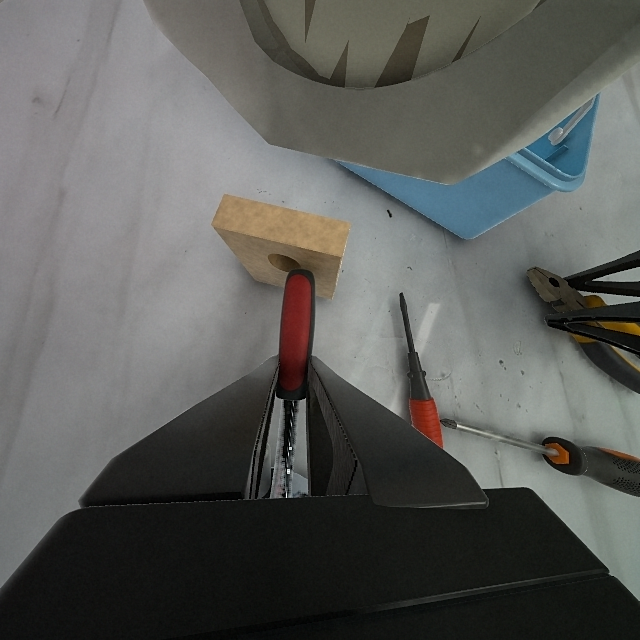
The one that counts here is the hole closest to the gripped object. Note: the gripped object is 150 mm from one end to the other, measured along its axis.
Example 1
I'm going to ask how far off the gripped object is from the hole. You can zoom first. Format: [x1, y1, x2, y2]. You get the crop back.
[170, 210, 350, 390]
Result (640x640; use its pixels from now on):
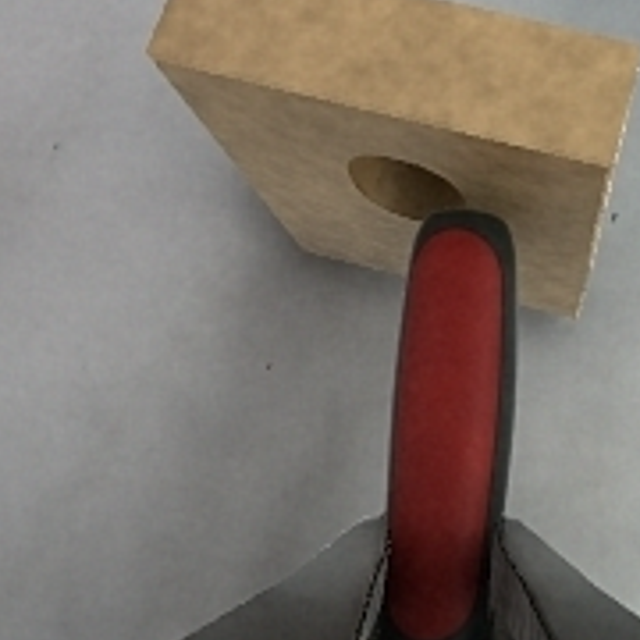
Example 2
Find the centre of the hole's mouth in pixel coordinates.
[408, 193]
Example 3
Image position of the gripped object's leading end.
[468, 215]
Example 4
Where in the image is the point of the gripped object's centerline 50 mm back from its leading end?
[437, 536]
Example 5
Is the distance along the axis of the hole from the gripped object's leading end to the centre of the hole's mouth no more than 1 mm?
Yes
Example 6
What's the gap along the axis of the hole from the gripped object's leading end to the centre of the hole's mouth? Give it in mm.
0.9 mm
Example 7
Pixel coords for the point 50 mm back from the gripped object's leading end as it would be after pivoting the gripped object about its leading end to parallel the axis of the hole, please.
[375, 526]
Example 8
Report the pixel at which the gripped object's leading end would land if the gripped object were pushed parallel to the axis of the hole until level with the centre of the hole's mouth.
[470, 210]
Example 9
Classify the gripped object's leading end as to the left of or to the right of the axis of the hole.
Right
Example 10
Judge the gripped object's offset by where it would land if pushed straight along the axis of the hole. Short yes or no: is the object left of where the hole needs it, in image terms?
No
